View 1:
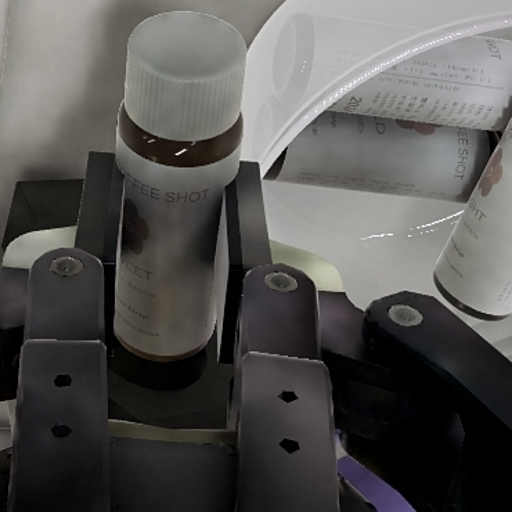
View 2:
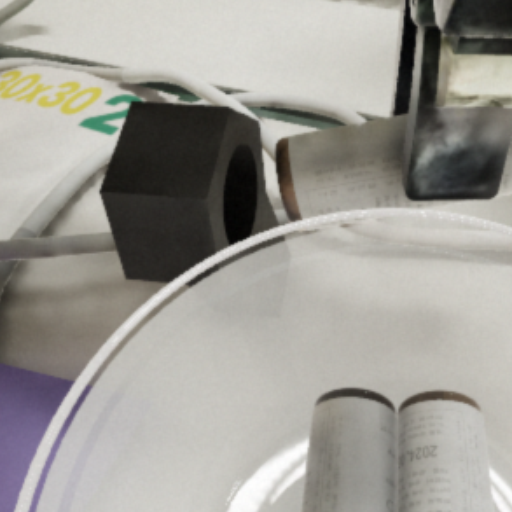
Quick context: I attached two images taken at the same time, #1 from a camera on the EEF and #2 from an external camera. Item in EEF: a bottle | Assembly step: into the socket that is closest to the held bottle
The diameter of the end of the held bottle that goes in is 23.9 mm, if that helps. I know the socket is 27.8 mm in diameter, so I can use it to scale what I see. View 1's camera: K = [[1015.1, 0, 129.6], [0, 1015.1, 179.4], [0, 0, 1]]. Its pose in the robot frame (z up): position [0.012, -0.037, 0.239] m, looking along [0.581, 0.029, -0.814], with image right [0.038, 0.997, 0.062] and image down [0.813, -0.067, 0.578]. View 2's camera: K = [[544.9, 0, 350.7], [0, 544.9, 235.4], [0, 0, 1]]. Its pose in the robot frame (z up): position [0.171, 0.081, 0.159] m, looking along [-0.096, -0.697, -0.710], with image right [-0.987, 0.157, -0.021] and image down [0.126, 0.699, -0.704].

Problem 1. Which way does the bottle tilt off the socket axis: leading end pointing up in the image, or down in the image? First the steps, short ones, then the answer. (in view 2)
Leading end at [285, 186]
20 mm back along its center line: [363, 171]
If it were straight, that would be at [364, 191]
The difference has a component of 20.2 px up in the image
At about 4.06 px/mm, that's 20.2 / 4.06 = 5.0 mm
Its back end leans asin(5.0 / 20) = 14° that way, so its leading end points down in the image
Final answer: down
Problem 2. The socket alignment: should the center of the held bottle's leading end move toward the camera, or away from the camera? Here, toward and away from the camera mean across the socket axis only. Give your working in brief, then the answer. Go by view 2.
View 2: leading end at [285, 186], socket at [242, 197]
View 1: leading end at [162, 323], socket at [150, 346]
Let g be the gap along the axis, d the offset away from view 2's camera, and s the offset downward in view 2
s ≈ -3.8 mm
In view 2 it looks 10.4 mm out along the axis: 0.95 g + 0.3 d = 10.4
In view 1 it looks 0.6 mm across the axis (right is positive): -0.92 d + 0.39 s = 0.6
Solving: g = 11.7 mm, d = -2.3 mm
Final answer: away
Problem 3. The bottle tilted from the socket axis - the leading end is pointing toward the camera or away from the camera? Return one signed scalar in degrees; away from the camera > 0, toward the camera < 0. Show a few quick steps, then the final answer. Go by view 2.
If it were straight, the bottle would be seen about 77° from end-on
It's seen about 81° from end-on
Its back end leans 81 - 77 = 4° away from the camera, so its leading end points toward the camera
Final answer: -4
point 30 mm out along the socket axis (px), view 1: [186, 250]
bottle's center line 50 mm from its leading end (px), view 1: [177, 160]
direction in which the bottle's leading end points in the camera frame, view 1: [-0.04, 0.73, 0.69]
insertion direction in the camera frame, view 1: [-0.25, 0.80, 0.55]
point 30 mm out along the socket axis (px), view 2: [357, 206]
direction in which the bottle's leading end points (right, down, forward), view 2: [-0.98, 0.18, 0.05]
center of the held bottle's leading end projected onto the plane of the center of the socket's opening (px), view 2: [240, 182]
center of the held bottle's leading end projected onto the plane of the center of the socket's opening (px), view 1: [148, 358]
